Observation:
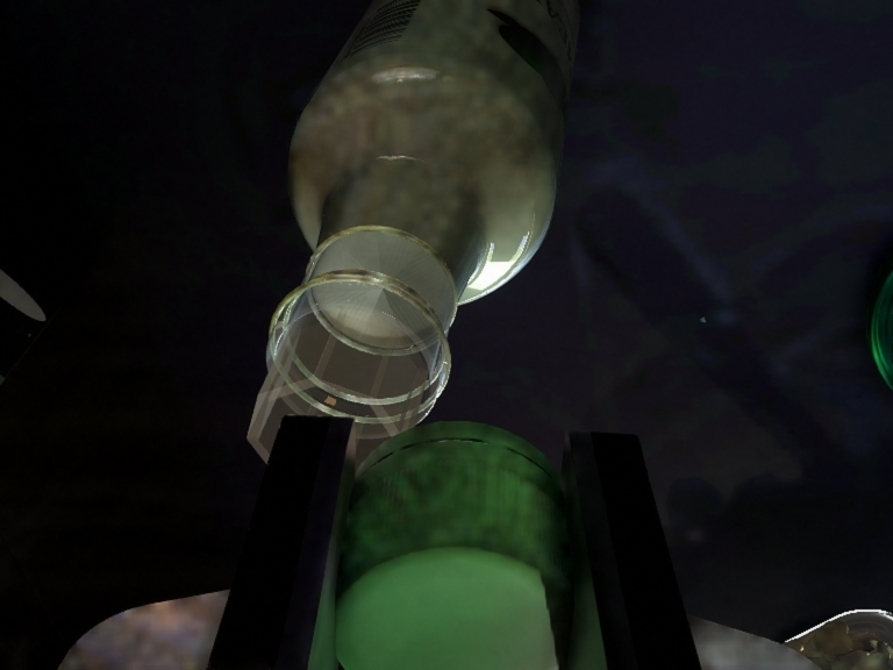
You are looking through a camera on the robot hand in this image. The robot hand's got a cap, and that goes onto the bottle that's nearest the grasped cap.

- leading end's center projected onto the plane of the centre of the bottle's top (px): [469, 449]
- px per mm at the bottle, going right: 8.1

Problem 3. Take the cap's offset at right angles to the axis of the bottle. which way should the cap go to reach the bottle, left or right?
left
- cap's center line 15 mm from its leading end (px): [454, 609]
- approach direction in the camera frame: [0.15, -0.59, 0.79]

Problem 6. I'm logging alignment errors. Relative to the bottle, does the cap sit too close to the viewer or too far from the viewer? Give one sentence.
It sits too close to the viewer.

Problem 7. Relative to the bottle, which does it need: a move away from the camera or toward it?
away

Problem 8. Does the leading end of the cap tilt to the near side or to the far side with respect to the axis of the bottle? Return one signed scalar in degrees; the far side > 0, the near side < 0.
9
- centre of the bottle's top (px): [326, 442]
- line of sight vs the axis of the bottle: 46 deg
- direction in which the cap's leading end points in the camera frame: [0.03, -0.49, 0.87]
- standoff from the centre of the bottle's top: 10.1 mm
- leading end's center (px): [457, 511]

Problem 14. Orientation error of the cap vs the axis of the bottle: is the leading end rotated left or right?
left
